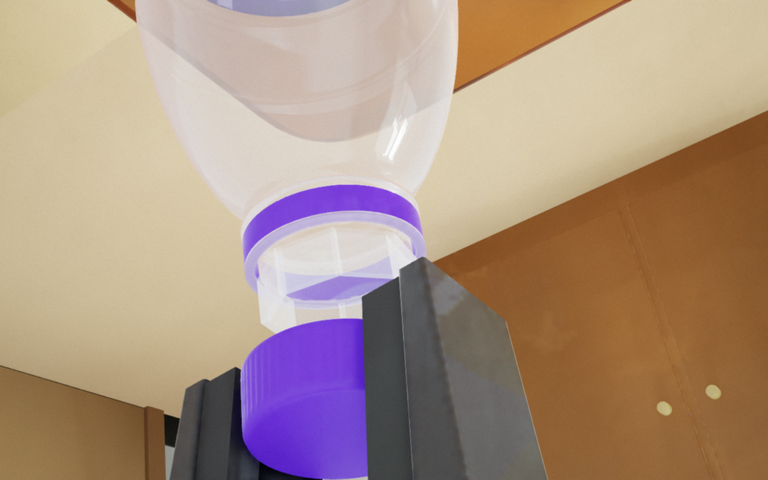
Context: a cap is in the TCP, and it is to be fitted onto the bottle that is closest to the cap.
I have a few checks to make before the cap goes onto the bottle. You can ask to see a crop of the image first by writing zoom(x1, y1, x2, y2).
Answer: zoom(150, 150, 480, 480)
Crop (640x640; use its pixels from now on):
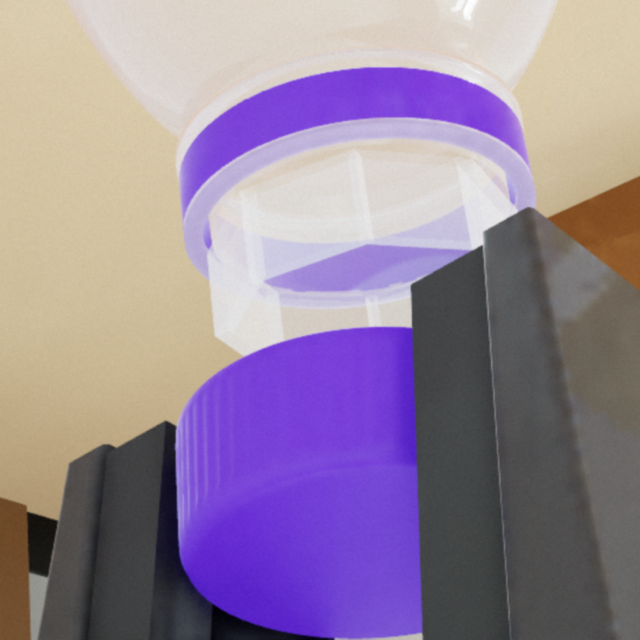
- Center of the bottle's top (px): [375, 313]
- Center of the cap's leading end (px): [369, 433]
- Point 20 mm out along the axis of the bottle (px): [407, 534]
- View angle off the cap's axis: 59 degrees
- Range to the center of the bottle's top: 15.2 cm
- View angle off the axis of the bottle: 63 degrees
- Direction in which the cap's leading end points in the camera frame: [-0.07, -0.77, 0.63]
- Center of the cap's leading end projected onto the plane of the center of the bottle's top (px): [356, 341]
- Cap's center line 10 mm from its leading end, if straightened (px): [384, 545]
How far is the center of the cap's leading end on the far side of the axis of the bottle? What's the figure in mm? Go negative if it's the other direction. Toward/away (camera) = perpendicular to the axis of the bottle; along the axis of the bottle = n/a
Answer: 5
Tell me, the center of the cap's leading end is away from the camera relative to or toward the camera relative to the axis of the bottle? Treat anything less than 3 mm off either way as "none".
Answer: Away
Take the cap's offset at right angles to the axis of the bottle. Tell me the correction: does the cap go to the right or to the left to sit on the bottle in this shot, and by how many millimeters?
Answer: To the right, 2 millimeters
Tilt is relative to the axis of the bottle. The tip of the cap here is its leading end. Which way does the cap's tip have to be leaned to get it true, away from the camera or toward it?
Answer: Toward
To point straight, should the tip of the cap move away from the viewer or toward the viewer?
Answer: toward
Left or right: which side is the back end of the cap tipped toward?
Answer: Left
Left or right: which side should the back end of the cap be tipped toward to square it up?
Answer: Right
